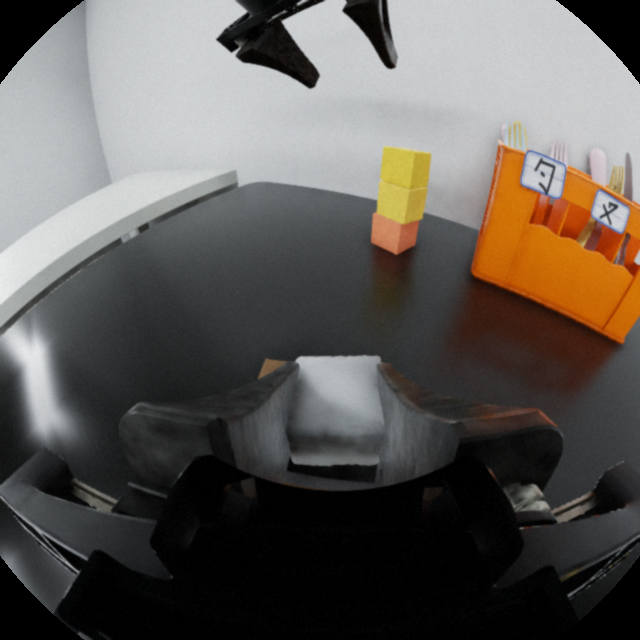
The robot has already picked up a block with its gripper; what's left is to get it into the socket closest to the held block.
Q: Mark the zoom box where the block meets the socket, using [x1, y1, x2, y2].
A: [240, 300, 460, 520]
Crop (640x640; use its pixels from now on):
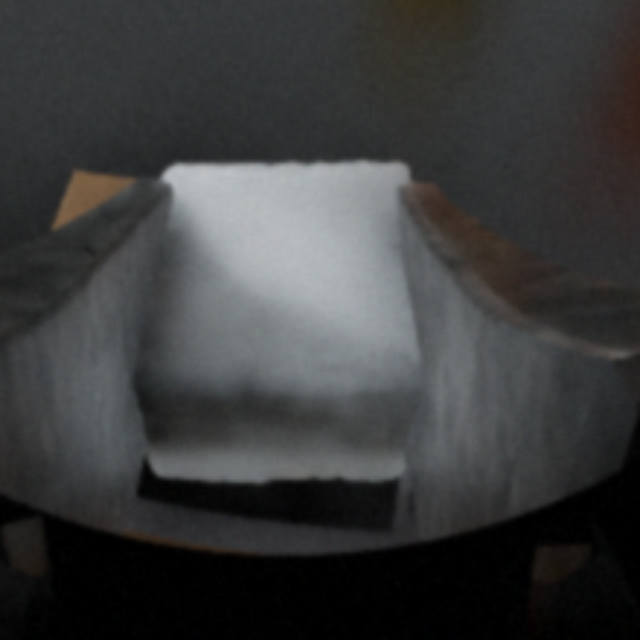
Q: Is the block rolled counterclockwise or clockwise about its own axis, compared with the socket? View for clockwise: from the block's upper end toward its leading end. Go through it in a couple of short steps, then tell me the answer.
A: Across its leading end, its midline runs from (156,371) to (400,374)
Matched to the socket, that would run from (159,358) to (401,388)
So it's rolled about 8° counterclockwise
=> Counterclockwise
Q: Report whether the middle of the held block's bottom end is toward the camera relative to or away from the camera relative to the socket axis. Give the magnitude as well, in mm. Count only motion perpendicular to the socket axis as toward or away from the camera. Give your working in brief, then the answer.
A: Leading end at (278,375), socket at (280,386)
Gap along the axis ≈ 2.0 mm
Pushed straight in, it lands at (278,380)
Its miss has a component of 5.9 px away from the camera
Scale that way ≈ 6.33 px/mm
Offset = 5.9 / 6.33 = 0.9 mm
=> 0.9 mm away
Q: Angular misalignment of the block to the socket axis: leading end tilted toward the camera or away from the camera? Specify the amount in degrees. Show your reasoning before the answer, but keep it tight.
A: If it were straight, the block would be seen about 24° from end-on
It's seen about 29° from end-on
Its upper end leans 29 - 24 = 5° away from the camera, so its leading end points toward the camera
=> 5 degrees toward
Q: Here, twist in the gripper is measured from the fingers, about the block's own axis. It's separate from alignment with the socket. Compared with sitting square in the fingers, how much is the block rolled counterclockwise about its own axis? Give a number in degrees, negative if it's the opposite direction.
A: 0
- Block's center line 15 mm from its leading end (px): (279,317)
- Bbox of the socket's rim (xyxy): [110, 253, 425, 536]
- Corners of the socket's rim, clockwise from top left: (174,253), (425,283), (406,536), (110,492)
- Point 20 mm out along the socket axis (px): (283,323)
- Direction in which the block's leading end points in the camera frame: [0.04, 0.79, 0.61]
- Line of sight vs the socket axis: 23 degrees
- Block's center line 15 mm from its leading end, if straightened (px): (280,327)
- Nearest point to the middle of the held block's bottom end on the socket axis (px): (280,381)
